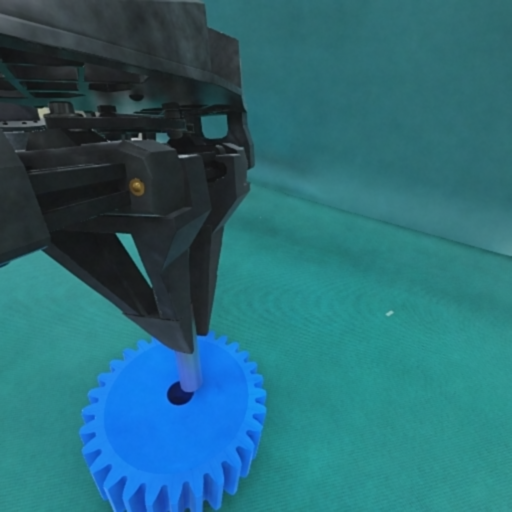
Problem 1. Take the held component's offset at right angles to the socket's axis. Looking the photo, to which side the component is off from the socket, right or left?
Right

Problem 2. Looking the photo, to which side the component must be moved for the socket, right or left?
Left

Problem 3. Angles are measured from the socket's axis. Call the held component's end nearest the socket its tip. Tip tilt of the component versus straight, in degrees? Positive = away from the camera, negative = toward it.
-10°

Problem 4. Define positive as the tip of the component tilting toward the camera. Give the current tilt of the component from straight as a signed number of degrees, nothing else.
10

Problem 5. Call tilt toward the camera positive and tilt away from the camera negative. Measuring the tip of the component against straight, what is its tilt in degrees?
+10°

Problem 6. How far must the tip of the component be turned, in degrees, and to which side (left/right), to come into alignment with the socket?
6 degrees, left

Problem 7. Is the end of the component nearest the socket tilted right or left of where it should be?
right

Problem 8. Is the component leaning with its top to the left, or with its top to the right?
Top to the left
